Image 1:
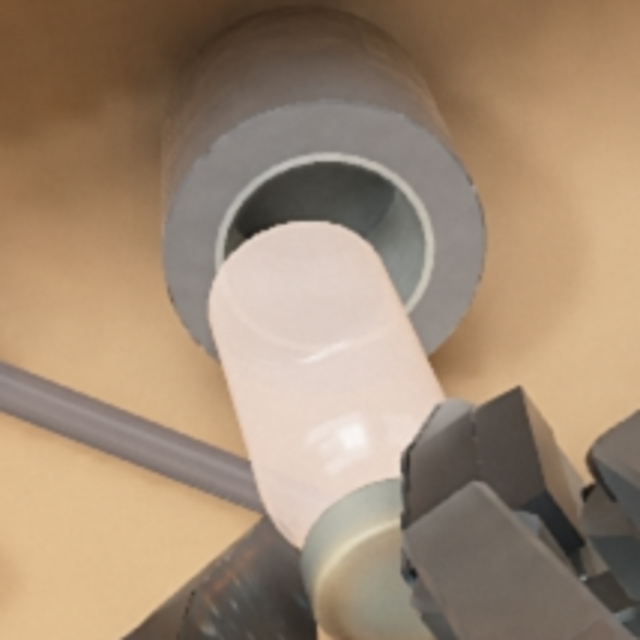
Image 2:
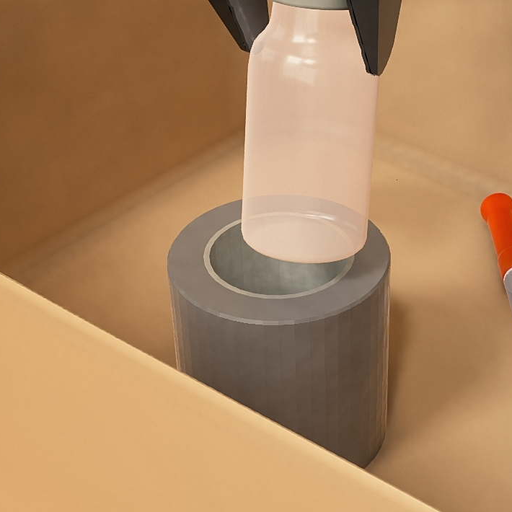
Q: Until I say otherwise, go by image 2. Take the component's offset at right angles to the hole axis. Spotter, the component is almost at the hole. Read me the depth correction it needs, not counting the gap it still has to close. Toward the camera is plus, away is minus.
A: -2.2 mm
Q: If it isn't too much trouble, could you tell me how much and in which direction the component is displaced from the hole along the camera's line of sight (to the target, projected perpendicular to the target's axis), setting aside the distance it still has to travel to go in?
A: 2.2 mm toward the camera
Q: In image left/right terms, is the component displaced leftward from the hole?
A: No
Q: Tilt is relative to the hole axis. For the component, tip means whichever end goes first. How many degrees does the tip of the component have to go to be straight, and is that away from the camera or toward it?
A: 12°, away from the camera
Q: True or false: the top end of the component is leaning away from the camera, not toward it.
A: True
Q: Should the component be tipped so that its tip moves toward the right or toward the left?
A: Its tip should move toward the right.
